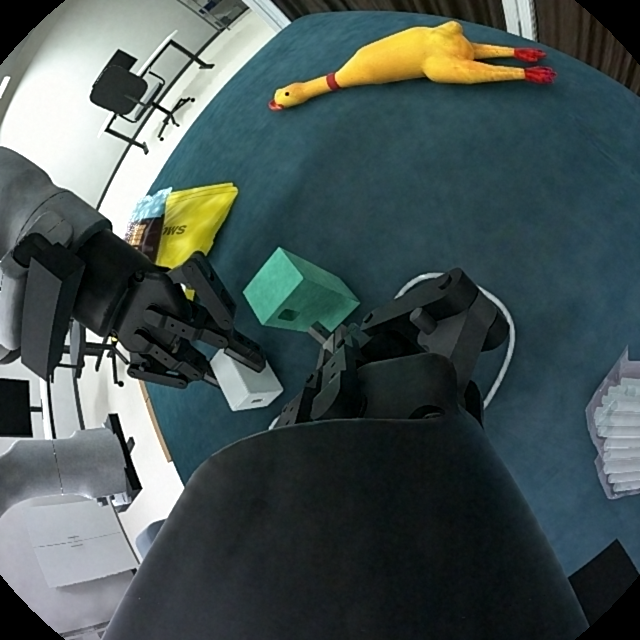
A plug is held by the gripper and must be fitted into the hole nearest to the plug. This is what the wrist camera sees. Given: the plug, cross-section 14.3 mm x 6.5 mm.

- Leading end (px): (312, 325)
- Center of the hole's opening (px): (289, 315)
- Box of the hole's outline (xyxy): [276, 308, 301, 321]
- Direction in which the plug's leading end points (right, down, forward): [-0.76, -0.65, 0.06]
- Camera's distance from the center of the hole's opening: 17.0 cm
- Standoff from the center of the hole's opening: 14.8 mm
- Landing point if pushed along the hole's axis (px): (299, 307)
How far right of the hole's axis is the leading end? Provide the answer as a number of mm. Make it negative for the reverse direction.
7.6
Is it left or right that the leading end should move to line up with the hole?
Left
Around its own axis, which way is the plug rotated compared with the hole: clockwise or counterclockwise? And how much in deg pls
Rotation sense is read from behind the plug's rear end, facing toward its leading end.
Counterclockwise, 6°
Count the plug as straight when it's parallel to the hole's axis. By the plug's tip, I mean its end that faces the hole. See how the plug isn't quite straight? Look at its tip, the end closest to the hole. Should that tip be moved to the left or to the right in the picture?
Right
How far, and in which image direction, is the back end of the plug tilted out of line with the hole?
14° to the right
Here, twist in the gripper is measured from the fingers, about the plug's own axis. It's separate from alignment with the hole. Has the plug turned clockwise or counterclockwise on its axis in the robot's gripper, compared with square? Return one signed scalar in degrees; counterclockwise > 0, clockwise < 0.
9
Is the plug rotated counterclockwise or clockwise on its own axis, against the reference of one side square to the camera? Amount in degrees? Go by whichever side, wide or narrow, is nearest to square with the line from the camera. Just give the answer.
Counterclockwise, 25°
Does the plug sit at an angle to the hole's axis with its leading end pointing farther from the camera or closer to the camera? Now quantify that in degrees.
Closer, 22°
